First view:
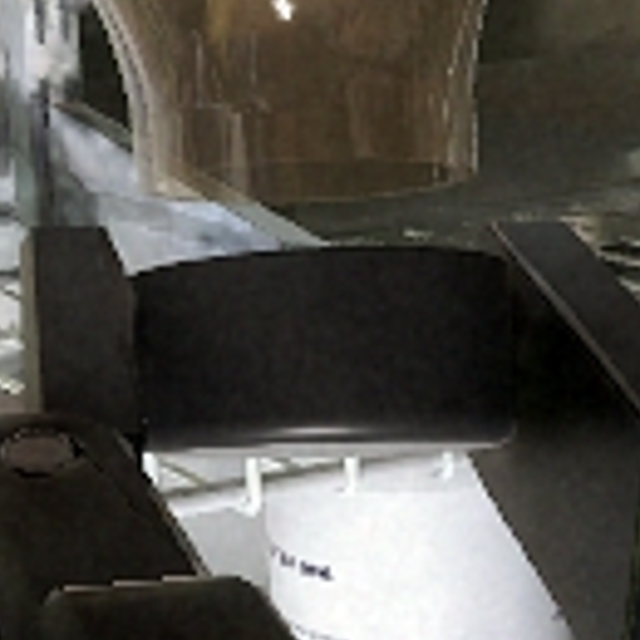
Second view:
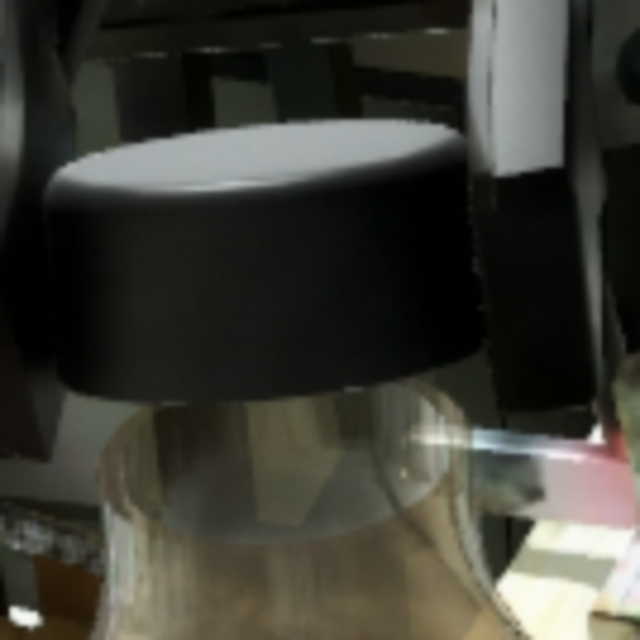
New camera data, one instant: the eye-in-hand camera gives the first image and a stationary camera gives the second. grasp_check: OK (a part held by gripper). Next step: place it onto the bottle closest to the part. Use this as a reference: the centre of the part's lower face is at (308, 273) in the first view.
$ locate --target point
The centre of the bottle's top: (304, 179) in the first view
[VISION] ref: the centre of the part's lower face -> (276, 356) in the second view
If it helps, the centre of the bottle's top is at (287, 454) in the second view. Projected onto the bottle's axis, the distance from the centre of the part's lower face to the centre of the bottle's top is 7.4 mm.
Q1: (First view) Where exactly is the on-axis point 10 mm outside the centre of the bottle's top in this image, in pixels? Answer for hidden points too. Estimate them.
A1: (310, 303)

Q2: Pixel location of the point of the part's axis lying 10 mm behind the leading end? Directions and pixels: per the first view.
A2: (316, 399)

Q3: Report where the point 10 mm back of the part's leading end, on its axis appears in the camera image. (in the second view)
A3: (262, 211)

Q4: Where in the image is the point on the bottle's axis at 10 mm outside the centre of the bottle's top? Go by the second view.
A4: (276, 327)

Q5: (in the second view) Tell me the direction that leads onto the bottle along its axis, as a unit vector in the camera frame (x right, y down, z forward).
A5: [0.05, 0.85, 0.52]

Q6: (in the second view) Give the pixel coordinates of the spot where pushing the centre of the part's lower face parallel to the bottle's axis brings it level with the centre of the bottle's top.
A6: (284, 449)

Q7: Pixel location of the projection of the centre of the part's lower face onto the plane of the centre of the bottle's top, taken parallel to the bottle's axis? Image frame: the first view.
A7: (303, 180)

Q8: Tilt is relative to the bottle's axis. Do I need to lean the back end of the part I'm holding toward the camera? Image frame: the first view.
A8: No.

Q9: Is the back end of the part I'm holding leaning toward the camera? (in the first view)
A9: Yes.

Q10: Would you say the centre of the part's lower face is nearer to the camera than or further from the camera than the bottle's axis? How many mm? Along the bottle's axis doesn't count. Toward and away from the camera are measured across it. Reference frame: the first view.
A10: 1 mm nearer

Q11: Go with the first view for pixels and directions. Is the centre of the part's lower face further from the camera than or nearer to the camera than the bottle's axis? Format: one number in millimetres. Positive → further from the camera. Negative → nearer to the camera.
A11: -1

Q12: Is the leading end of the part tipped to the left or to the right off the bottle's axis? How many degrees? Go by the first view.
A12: 1° left
